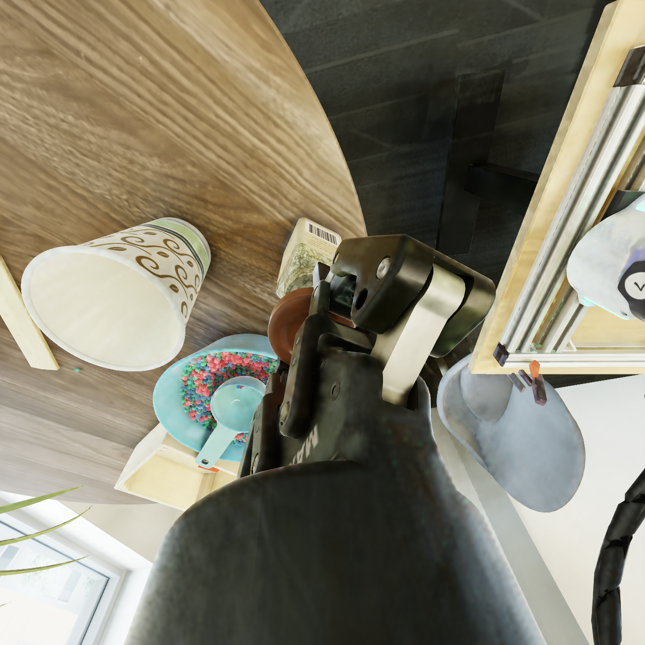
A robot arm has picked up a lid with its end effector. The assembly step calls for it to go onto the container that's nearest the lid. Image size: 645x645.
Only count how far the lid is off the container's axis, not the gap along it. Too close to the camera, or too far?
Too close.

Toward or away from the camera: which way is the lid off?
Toward the camera

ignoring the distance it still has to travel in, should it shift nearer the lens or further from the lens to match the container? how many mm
further from the lens, 2.1 mm

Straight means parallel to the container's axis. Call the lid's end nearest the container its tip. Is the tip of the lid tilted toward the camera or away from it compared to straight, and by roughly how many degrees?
Away from the camera, 5°
